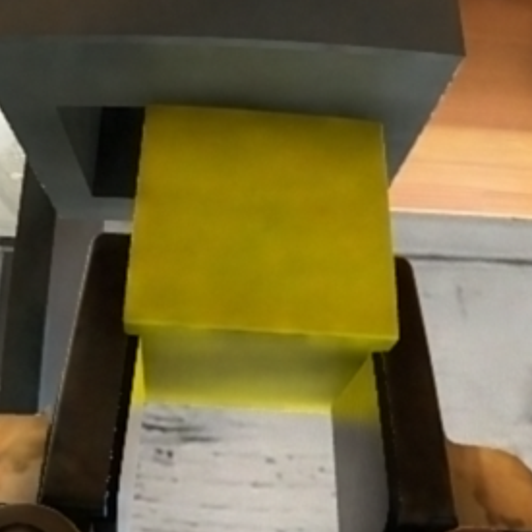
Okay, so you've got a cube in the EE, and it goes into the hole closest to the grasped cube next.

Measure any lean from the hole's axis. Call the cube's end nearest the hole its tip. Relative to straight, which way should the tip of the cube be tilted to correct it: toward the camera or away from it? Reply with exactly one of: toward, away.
toward
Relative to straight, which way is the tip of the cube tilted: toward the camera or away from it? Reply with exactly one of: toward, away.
away
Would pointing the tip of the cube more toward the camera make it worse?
No
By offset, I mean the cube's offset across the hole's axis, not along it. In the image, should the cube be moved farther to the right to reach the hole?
No
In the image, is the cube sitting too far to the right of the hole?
Yes
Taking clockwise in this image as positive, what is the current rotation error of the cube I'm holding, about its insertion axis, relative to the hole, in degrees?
+3°
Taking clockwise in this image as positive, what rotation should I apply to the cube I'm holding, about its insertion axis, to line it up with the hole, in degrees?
-3°
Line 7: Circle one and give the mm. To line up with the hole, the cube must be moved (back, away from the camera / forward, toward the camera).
Back, away from the camera, 3.1 mm
